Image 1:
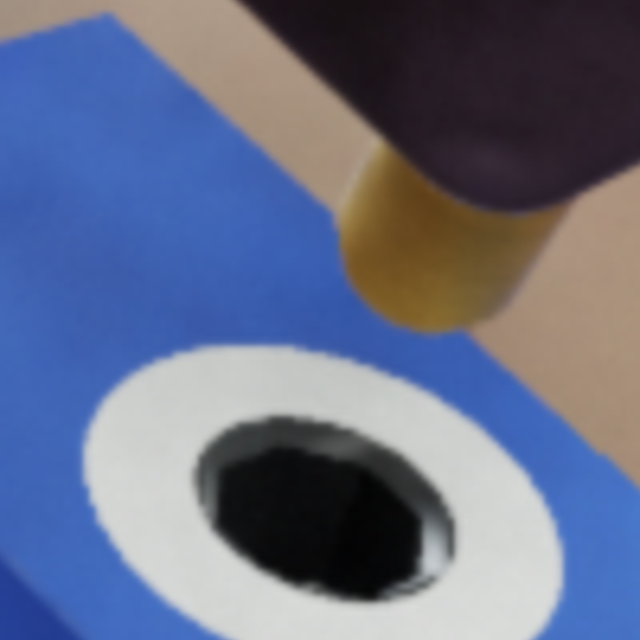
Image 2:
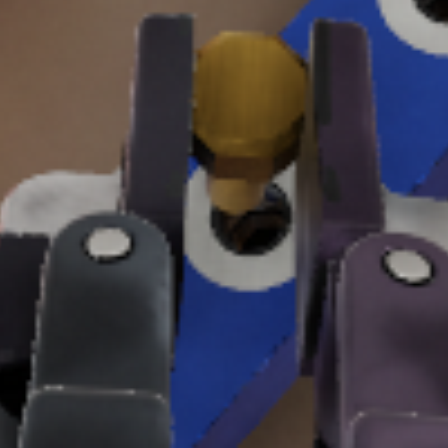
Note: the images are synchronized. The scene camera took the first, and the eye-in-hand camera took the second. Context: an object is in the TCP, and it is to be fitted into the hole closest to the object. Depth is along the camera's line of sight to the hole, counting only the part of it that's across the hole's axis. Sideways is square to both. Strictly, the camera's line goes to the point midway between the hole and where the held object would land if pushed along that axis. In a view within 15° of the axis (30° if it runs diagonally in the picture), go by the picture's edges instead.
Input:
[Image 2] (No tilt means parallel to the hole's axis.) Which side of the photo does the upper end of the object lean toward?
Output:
The right.
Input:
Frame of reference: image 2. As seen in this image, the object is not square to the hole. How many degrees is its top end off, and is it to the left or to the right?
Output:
13 degrees, to the right
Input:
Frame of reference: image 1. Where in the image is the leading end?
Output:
[411, 275]
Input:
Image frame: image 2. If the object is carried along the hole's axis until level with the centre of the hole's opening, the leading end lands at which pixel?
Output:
[248, 217]
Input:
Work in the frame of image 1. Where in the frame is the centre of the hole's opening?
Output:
[327, 507]
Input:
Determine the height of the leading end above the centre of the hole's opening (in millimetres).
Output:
12
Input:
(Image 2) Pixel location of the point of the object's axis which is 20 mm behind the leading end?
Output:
[243, 127]
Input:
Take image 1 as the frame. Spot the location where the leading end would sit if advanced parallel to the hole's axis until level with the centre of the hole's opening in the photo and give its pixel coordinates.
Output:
[324, 501]
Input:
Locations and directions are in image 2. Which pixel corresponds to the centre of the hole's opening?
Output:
[250, 216]
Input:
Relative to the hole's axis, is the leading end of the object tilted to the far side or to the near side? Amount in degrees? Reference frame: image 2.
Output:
0 deg
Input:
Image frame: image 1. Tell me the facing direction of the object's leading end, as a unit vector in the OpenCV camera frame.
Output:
[-0.33, 0.54, 0.77]
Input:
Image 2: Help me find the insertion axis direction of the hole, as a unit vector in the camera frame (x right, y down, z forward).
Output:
[0.22, 0.38, 0.90]
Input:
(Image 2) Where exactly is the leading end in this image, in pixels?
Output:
[234, 191]
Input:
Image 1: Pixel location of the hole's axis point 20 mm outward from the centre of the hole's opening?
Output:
[471, 131]
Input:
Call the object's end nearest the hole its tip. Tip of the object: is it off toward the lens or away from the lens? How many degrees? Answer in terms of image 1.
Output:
Away from the lens, 11°
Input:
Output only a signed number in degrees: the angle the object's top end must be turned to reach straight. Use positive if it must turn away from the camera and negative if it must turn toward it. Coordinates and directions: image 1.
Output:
11
